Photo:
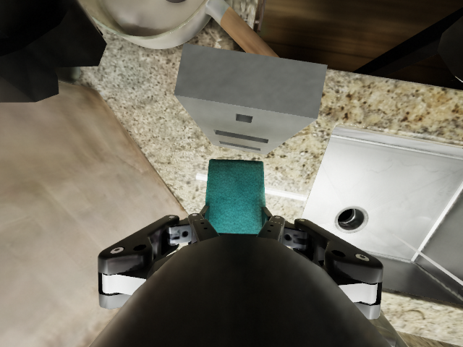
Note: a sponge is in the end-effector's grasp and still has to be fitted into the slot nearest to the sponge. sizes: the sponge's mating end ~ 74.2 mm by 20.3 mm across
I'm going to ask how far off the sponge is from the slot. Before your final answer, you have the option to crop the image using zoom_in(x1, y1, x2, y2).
zoom_in(160, 110, 330, 280)
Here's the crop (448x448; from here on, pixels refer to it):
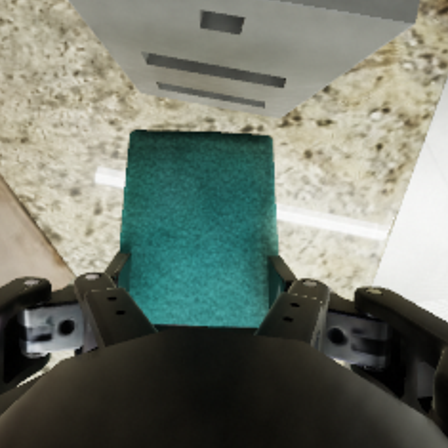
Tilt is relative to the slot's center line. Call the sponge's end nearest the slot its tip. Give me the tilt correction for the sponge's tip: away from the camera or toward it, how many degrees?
Toward the camera, 15°
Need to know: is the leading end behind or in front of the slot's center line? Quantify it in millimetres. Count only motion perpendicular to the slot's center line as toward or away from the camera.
Hard to tell from this view: somewhere between 6 mm in front and 9 mm behind. I'd look again from closer, or from another side.
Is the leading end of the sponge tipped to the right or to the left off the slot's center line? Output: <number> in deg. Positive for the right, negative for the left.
-9
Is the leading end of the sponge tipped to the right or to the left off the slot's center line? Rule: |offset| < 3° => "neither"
Left
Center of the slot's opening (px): (215,70)
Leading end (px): (202,136)
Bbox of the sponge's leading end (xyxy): [131, 128, 269, 144]
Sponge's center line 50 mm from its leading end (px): (201,235)
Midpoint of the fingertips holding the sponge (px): (198,269)
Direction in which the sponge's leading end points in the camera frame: [0.02, -0.96, 0.26]
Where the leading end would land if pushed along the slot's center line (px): (215,71)
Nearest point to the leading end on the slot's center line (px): (202,136)
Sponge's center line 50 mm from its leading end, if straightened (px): (184,232)
